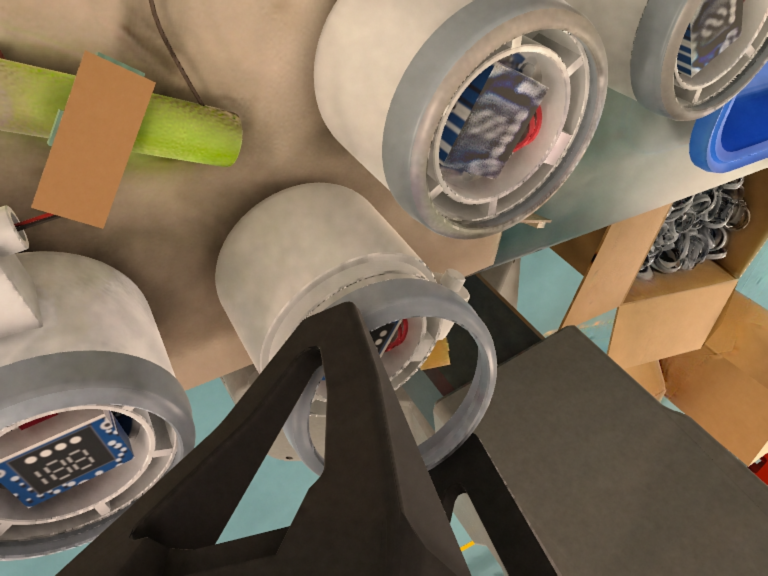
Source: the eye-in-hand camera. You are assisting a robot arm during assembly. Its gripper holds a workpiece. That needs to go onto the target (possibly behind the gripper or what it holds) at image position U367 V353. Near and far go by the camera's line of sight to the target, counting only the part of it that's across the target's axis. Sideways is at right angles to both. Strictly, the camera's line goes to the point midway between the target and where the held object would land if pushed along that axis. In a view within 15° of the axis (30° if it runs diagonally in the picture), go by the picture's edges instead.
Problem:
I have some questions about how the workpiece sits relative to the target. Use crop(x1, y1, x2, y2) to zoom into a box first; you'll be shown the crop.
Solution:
crop(250, 150, 610, 510)
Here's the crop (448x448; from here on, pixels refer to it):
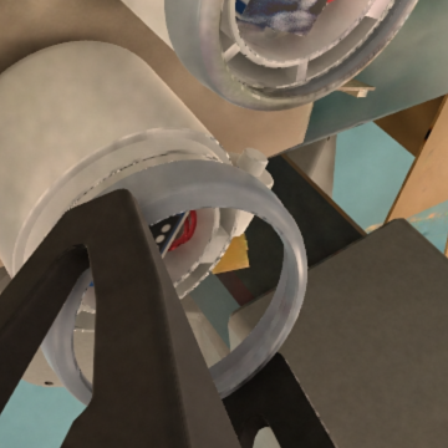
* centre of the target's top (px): [146, 252]
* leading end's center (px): [169, 285]
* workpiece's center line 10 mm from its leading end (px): [188, 311]
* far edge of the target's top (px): [181, 301]
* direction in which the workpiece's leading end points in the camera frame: [-0.38, -0.42, 0.82]
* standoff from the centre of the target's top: 10.8 mm
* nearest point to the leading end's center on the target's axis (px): [170, 285]
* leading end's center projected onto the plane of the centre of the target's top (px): [145, 252]
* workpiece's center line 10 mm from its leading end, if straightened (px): [193, 318]
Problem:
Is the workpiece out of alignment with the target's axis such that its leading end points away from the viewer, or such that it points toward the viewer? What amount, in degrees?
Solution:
16° away
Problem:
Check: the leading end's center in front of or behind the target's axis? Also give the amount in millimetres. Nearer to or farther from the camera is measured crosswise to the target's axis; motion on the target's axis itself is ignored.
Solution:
0.4 mm in front
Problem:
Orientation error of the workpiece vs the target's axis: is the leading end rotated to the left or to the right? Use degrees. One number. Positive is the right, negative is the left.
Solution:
0
